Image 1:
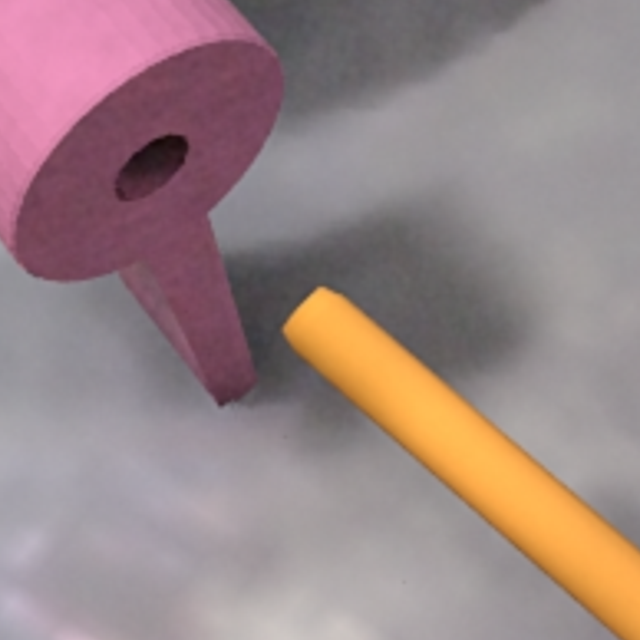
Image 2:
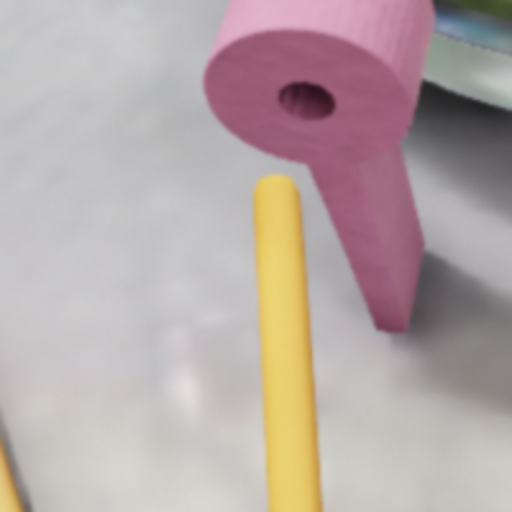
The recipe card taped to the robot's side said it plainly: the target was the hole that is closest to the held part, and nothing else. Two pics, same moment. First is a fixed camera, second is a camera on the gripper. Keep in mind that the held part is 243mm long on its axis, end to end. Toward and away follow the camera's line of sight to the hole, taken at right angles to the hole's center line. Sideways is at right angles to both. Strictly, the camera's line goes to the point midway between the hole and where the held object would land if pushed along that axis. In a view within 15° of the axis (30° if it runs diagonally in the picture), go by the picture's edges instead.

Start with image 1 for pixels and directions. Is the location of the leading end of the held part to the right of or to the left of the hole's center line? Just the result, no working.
right
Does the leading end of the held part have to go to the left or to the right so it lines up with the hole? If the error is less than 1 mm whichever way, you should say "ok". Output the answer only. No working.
left
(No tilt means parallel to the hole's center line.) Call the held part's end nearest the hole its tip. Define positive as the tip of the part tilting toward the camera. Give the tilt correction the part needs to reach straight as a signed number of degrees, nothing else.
-14
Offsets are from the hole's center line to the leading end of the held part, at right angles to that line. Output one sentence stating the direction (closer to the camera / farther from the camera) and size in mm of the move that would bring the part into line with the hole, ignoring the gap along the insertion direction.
Move it 5.4 mm farther from the camera.
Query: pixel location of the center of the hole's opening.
[151, 168]
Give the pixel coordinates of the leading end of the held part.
[302, 309]
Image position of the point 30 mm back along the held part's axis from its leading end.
[562, 535]
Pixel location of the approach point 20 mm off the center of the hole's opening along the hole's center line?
[269, 312]
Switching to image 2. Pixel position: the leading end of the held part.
[275, 183]
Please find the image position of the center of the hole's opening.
[306, 101]
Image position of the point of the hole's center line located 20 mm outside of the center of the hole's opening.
[281, 189]
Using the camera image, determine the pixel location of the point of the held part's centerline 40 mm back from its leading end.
[291, 437]
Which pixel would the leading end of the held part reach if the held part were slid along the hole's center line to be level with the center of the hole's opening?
[307, 76]
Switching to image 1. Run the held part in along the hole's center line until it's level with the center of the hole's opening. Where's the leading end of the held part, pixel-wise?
[154, 130]
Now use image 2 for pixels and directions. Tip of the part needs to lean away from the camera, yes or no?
Yes
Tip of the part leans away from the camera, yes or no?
No
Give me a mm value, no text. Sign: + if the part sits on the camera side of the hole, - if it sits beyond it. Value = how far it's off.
5.8
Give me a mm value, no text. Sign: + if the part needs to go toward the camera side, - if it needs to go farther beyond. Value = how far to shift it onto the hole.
-5.8
